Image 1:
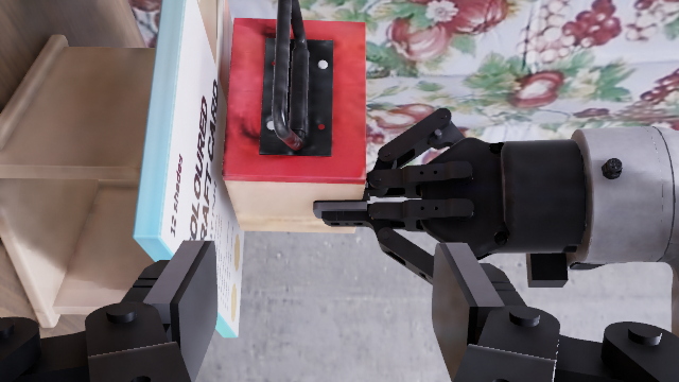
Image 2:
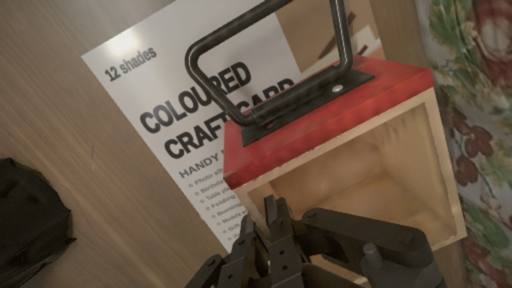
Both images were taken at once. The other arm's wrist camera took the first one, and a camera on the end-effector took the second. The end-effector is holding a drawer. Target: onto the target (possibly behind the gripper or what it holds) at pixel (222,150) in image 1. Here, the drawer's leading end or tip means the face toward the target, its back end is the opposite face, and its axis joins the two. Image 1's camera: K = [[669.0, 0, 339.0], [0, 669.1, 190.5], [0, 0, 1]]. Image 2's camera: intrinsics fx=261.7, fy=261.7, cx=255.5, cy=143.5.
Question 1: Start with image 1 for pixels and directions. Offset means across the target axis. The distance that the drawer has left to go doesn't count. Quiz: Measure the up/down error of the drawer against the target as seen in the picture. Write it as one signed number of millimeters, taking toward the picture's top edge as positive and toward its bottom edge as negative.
+13.2 mm
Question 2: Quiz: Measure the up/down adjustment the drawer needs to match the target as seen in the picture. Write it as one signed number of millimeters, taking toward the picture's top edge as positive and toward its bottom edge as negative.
-13.2 mm
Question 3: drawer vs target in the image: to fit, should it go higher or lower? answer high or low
low
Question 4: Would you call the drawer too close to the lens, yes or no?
No
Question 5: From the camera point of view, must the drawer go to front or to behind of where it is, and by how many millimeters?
To front, 22.0 mm
